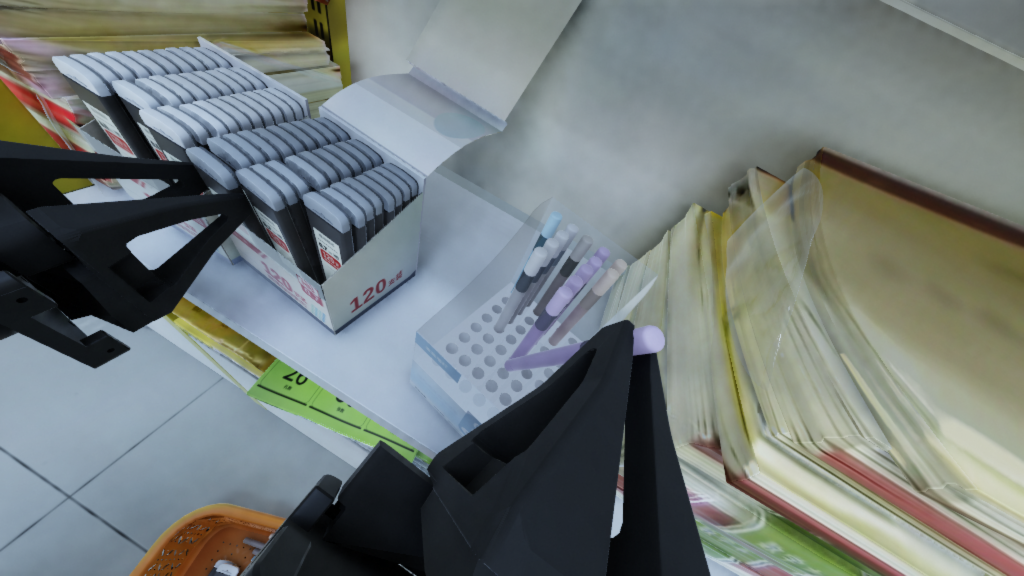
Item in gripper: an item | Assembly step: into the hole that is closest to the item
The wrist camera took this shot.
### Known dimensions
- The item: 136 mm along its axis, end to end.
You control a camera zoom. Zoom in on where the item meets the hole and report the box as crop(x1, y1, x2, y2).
crop(460, 300, 560, 400)
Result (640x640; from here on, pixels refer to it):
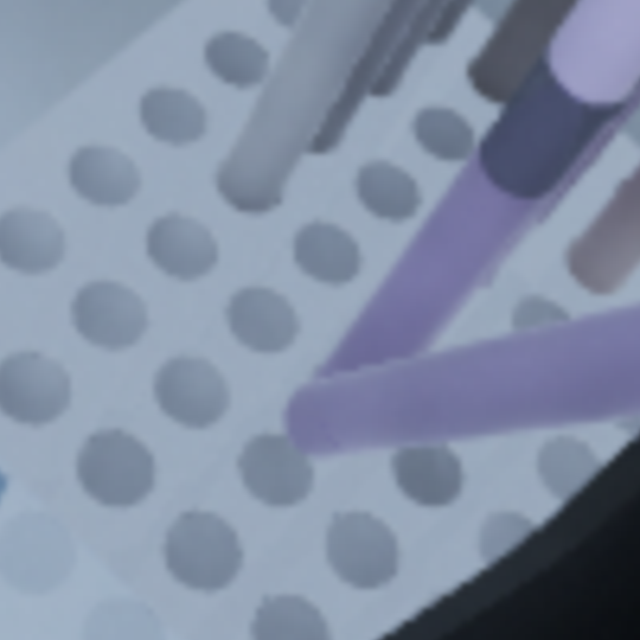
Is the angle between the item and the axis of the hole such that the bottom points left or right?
Left
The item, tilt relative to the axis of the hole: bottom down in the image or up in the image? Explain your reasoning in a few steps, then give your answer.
Bottom at (315, 420)
50 mm back along its center line: (507, 384)
If it were straight, that would be at (475, 205)
The difference has a component of 160.0 px down in the image
At about 9.88 px/mm, that's 160.0 / 9.88 = 16.2 mm
Its rear end leans asin(16.2 / 50) = 19° that way, so its bottom points up in the image
Answer: Up
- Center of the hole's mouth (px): (277, 467)
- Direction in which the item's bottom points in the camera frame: [-0.35, 0.30, 0.89]
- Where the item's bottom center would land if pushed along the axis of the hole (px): (278, 470)
